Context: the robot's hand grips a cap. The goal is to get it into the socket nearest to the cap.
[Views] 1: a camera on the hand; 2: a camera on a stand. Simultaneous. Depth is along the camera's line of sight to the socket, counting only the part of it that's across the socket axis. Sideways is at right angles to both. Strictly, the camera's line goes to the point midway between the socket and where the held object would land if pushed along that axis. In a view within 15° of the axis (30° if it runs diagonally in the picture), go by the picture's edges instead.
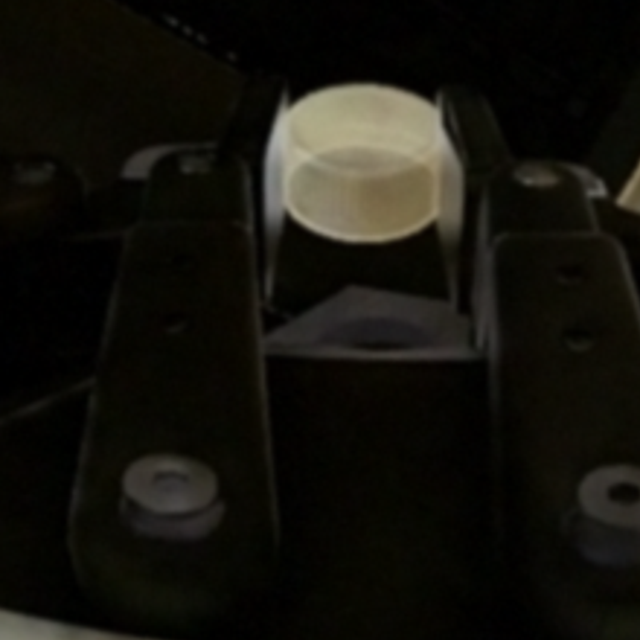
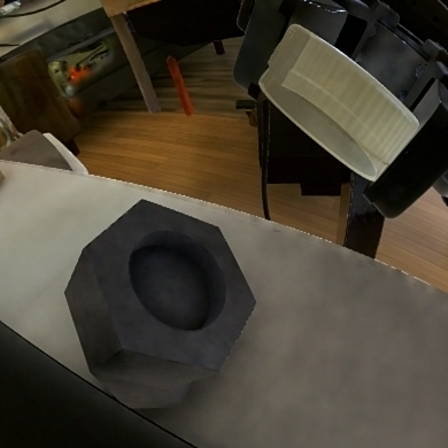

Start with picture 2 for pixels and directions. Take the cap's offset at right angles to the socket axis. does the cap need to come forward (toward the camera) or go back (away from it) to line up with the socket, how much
forward, 6.9 mm
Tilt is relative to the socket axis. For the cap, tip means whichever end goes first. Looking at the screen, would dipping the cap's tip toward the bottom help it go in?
No
